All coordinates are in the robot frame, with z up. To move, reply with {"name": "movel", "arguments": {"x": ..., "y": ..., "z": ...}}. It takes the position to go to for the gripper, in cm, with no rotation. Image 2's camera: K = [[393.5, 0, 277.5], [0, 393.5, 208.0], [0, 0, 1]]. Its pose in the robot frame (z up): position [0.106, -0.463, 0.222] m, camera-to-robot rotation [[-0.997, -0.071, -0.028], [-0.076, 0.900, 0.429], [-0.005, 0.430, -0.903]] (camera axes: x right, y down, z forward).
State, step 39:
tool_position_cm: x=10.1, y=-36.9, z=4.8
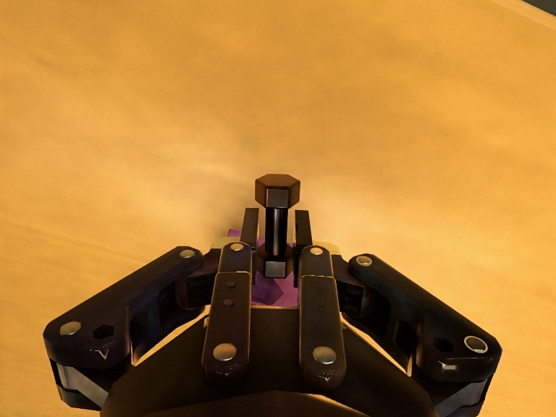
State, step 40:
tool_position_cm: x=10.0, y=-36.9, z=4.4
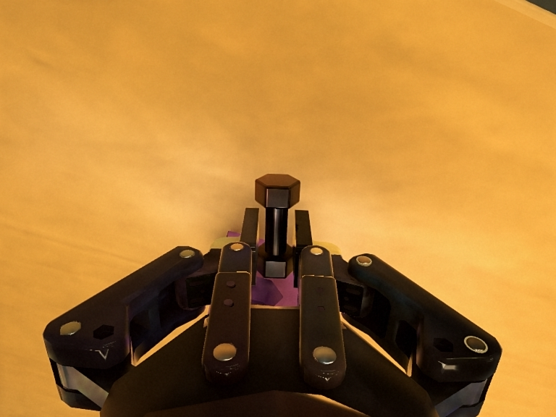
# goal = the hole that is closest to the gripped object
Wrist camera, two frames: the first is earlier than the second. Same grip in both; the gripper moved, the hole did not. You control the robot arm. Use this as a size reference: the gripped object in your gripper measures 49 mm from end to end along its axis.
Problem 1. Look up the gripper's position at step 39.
x=10.1, y=-36.9, z=4.8
